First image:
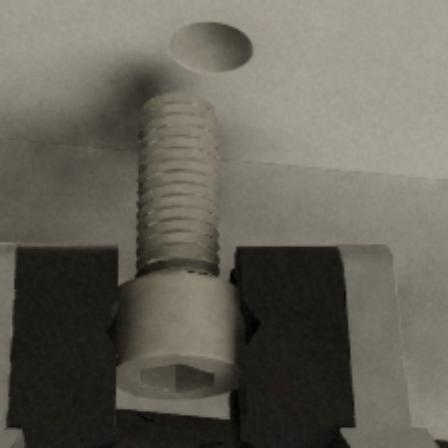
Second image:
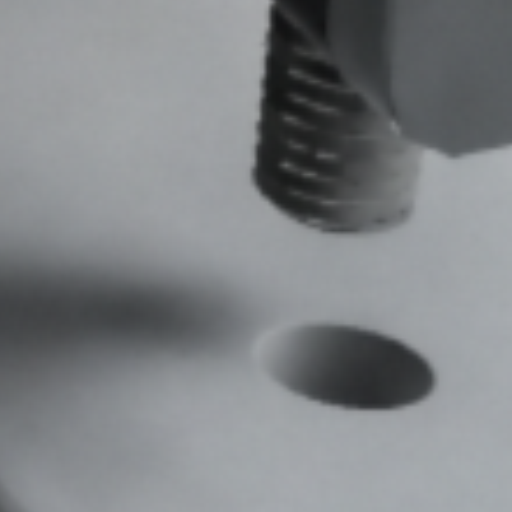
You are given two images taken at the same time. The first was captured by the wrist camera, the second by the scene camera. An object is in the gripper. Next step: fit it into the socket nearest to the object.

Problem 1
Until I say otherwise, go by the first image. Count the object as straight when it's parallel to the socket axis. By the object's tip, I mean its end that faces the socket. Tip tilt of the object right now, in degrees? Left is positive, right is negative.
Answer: +4°
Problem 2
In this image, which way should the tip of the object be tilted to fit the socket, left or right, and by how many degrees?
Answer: Right, 4 degrees
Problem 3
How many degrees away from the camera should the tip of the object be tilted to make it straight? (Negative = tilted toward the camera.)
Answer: 5°
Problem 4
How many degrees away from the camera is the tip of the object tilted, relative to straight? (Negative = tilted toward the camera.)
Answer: -5°
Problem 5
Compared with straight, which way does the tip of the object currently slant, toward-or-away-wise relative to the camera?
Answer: Toward the camera
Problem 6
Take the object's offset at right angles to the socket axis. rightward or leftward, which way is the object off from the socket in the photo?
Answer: leftward
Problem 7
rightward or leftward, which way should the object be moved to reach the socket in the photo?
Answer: rightward
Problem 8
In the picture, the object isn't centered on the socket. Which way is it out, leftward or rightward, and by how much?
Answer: Leftward, 2.9 mm
